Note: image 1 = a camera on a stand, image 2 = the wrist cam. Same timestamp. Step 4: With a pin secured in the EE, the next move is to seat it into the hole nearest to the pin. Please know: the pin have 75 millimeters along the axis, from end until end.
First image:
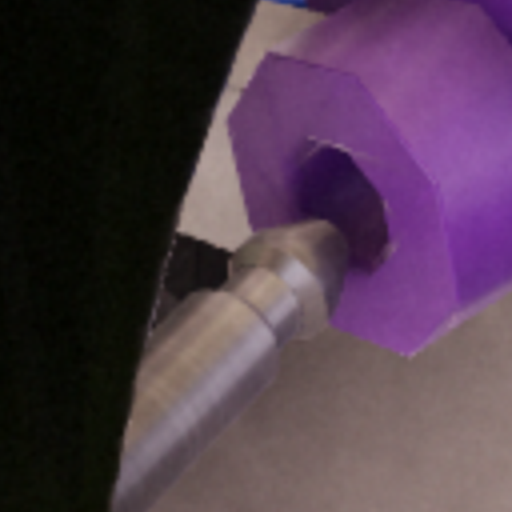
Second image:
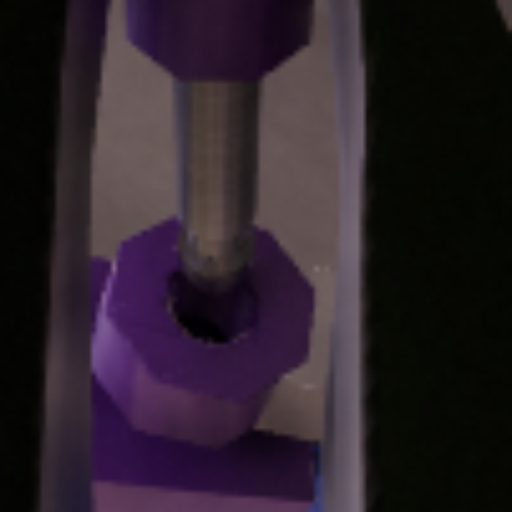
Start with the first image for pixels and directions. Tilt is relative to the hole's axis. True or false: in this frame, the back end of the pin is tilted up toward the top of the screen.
False
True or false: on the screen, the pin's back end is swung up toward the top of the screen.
False
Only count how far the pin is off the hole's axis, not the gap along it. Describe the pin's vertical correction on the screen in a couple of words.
Move it up
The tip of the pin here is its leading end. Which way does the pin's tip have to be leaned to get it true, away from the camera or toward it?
Toward
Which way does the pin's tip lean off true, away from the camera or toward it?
Away
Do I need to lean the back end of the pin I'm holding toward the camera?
No.
